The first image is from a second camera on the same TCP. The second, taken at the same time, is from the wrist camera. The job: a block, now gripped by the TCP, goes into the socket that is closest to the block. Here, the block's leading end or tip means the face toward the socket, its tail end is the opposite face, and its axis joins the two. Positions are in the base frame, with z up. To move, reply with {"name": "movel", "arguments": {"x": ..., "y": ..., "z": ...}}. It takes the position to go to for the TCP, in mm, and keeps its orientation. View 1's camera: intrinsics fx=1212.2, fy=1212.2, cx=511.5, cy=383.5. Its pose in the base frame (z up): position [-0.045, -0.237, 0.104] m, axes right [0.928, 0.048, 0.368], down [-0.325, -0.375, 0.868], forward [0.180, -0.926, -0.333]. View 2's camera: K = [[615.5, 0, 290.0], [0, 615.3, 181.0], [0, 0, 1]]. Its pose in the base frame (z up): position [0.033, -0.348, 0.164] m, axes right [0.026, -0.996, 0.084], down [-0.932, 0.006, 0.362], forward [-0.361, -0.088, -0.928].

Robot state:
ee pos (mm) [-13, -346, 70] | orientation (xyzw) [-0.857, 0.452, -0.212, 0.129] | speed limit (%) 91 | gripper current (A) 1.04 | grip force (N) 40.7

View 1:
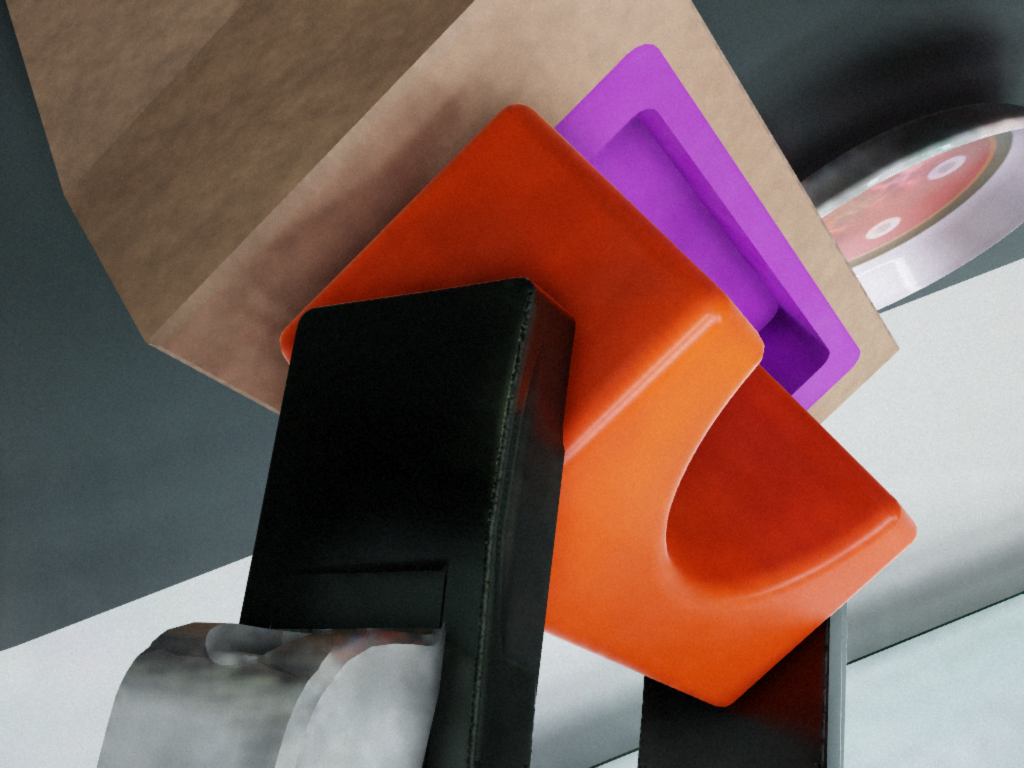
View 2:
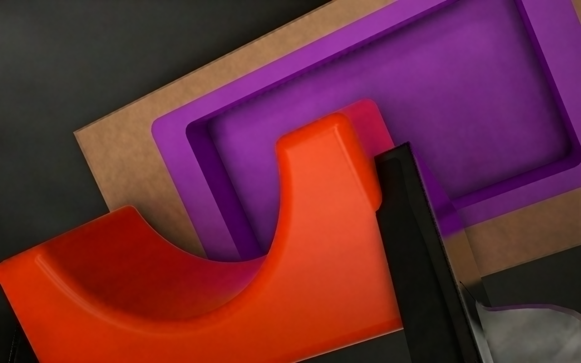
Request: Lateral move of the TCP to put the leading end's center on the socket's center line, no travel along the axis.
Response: {"name": "movel", "arguments": {"x": 5, "y": -364, "z": 74}}

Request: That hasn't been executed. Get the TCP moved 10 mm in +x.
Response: {"name": "movel", "arguments": {"x": -3, "y": -346, "z": 70}}
